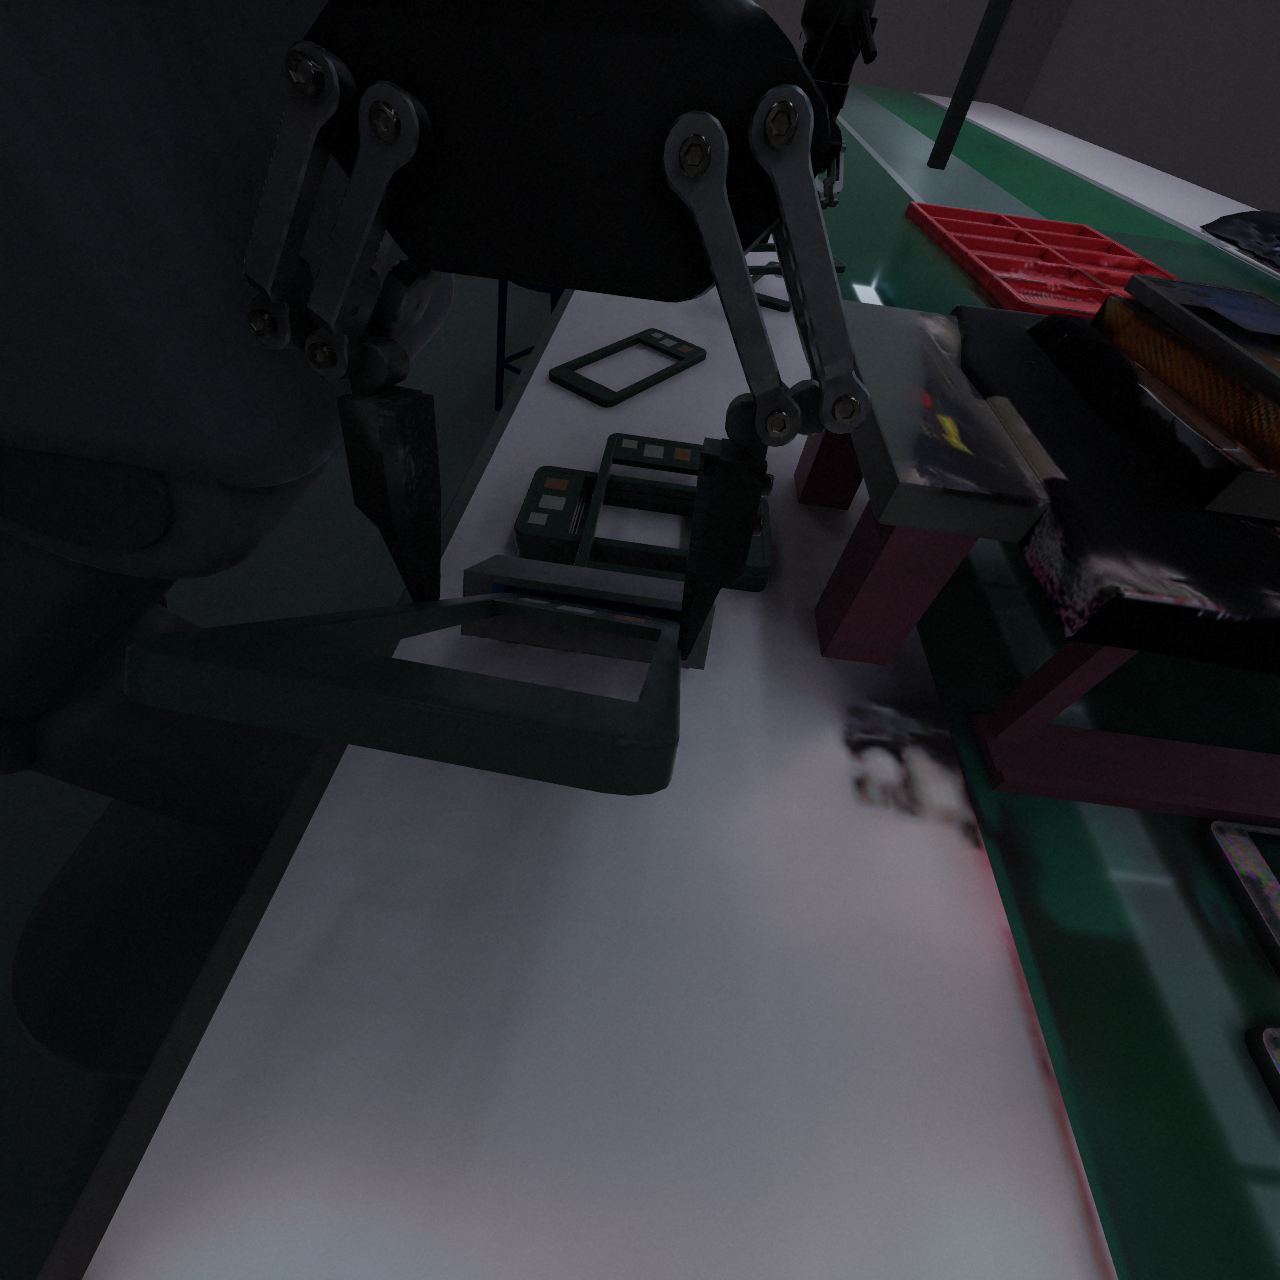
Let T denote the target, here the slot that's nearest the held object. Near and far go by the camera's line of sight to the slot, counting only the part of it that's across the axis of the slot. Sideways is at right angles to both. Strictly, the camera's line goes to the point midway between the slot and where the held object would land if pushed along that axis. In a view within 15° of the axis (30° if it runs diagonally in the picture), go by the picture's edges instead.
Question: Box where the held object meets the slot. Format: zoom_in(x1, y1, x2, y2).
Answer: zoom_in(220, 570, 930, 1280)
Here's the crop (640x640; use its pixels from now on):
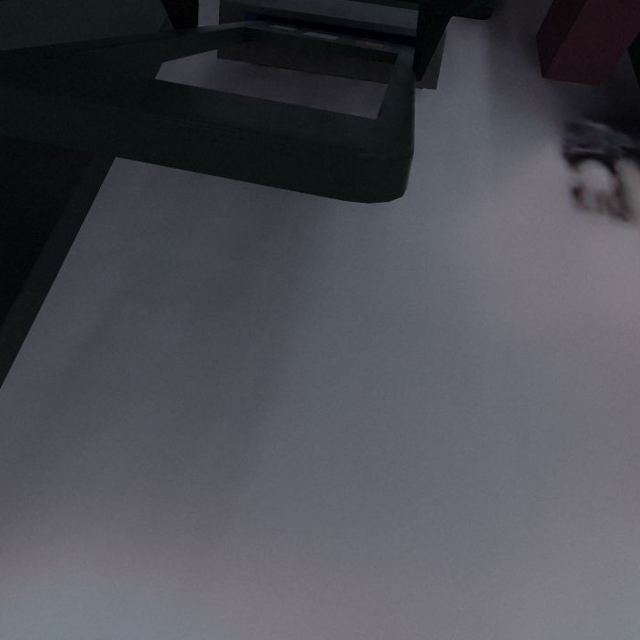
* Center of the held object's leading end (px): [334, 40]
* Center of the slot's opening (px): [335, 33]
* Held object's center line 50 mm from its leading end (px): [311, 51]
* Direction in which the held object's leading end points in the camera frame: [0.08, -0.13, 0.99]
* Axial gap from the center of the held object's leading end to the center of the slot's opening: 6 mm
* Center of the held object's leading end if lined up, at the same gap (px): [334, 36]
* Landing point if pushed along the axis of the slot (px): [335, 37]
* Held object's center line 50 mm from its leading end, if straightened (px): [317, 73]

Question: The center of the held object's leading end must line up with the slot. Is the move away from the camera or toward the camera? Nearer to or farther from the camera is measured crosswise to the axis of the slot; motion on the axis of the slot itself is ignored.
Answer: Toward

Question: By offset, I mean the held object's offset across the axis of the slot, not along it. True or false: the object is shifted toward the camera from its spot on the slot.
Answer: False

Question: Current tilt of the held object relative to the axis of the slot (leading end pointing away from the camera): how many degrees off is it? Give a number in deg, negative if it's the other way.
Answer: 7

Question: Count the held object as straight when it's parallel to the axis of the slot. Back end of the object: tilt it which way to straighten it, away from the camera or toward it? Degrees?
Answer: Away from the camera, 7°

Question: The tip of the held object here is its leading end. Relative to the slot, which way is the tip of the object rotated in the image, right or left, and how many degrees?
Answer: Right, 6 degrees

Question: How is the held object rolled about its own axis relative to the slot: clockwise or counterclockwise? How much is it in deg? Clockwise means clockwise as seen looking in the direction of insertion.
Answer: Clockwise, 1°
